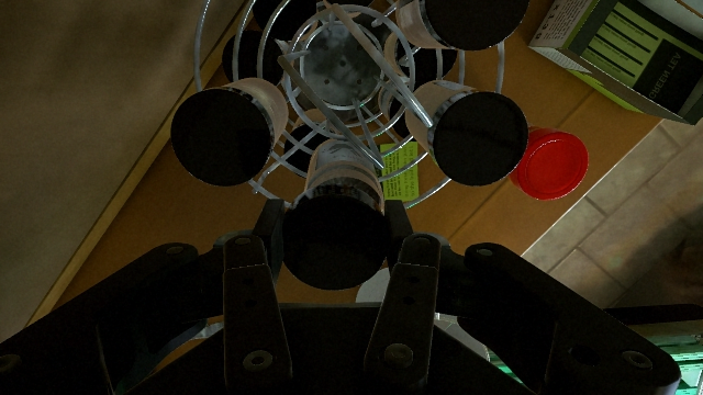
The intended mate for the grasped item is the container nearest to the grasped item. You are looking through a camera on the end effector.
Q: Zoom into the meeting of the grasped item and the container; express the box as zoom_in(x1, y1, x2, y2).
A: zoom_in(230, 110, 450, 330)
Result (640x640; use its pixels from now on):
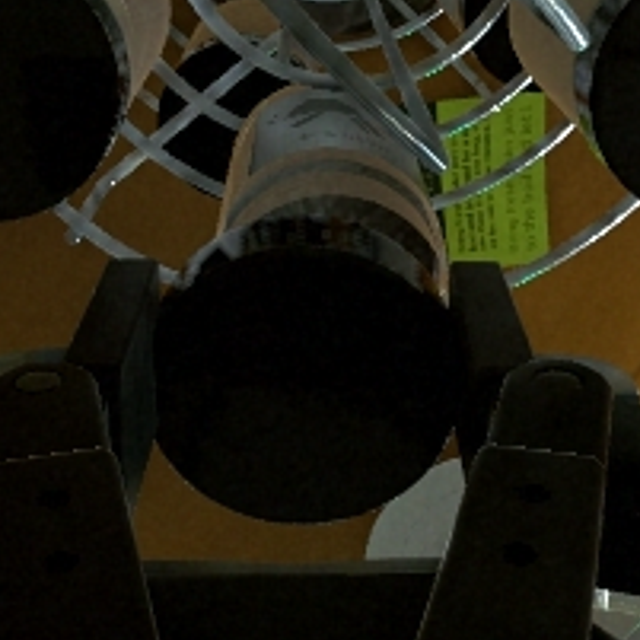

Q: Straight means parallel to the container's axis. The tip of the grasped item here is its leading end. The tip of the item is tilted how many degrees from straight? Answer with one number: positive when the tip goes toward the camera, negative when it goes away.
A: +4°

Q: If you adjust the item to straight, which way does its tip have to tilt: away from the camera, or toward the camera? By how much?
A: Away from the camera, 4 degrees

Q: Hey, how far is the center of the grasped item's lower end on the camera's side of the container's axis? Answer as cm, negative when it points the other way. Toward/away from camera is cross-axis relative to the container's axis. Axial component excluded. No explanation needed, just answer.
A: 0.32

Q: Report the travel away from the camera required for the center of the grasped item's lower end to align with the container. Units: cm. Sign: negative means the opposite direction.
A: 0.32

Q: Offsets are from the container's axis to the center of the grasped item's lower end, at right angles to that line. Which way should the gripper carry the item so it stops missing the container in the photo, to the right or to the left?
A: It should carry it to the right.

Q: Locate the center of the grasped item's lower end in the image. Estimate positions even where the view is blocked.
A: [303, 353]

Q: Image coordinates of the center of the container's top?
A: [329, 277]

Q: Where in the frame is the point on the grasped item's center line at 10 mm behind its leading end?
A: [303, 387]

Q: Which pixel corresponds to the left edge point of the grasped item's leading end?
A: [152, 358]

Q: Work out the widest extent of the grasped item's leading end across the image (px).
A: 302

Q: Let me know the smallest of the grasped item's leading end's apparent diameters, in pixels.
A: 265

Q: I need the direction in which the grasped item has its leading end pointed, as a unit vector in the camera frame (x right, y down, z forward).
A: [-0.03, -0.40, 0.91]

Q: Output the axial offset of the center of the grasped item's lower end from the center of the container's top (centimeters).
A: 3.90

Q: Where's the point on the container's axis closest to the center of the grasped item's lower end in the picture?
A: [335, 371]
